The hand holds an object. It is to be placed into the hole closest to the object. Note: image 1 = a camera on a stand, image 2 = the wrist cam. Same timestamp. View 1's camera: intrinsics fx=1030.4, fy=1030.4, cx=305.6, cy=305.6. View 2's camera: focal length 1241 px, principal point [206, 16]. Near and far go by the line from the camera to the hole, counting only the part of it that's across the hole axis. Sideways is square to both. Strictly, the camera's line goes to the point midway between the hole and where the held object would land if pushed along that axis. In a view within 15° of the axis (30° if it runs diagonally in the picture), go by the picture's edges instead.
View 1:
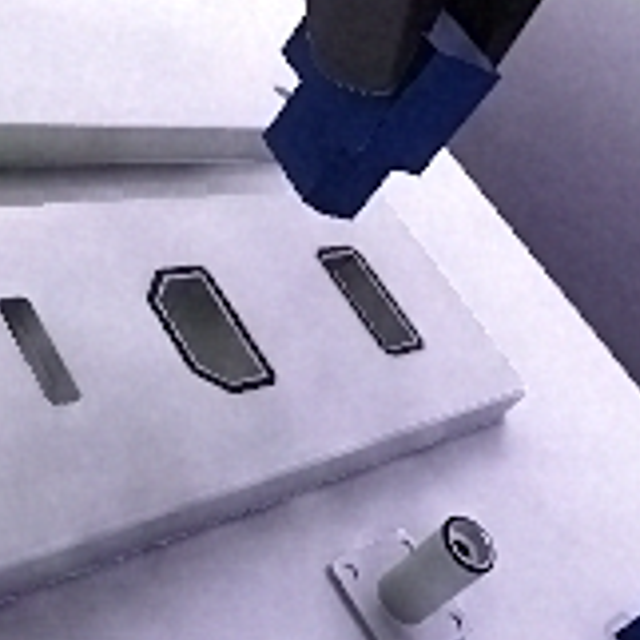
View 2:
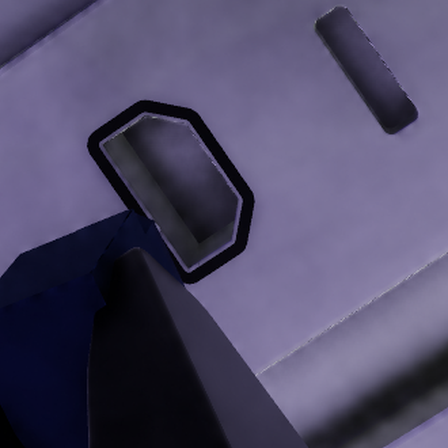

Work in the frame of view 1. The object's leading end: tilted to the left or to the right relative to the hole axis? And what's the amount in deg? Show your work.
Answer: Leading end at [303, 173]
10 mm back along its center line: [347, 114]
If it were straight, that would be at [345, 117]
The difference has a component of 0.4 px to the right
At about 8.01 px/mm, that's 0.4 / 8.01 = 0.0 mm
Its tail end leans asin(0.0 / 10) = 0° that way
=> 0°
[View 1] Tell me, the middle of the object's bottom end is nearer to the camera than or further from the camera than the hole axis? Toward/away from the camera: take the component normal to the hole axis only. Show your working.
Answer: View 1: leading end at [303, 173], hole at [206, 327]
View 2: leading end at [144, 289], hole at [178, 184]
Let g be the gap along the axis, d the offset away from view 1's camera, and s the offset to the right in view 1
s ≈ -2.0 mm
In view 1 it looks 23.7 mm out along the axis: 0.77 g + 0.64 d + 0.01 s = 23.7
In view 2 it looks 10.8 mm out along the axis: 0.24 g + 0.96 d + 0.12 s = 10.8
Solving: g = 26.8 mm, d = 4.8 mm
=> further
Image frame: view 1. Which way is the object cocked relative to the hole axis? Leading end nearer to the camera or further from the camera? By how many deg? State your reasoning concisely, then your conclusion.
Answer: Leading end at [303, 173]
10 mm back along its center line: [347, 114]
If it were straight, that would be at [345, 117]
The difference has a component of 3.8 px further from the camera
At about 3.52 px/mm, that's 3.8 / 3.52 = 1.1 mm
Its tail end leans asin(1.1 / 10) = 6° that way, so its leading end points nearer to the camera
=> nearer, 6°
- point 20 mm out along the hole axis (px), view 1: [277, 233]
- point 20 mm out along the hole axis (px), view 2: [155, 223]
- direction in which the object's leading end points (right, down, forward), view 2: [0.15, -0.17, 0.97]
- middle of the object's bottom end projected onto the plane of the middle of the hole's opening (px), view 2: [178, 225]
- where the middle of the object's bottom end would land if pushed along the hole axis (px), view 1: [207, 303]
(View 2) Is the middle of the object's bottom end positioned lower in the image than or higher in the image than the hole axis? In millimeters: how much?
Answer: lower, 5.1 mm
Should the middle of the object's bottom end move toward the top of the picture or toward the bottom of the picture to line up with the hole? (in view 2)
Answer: up
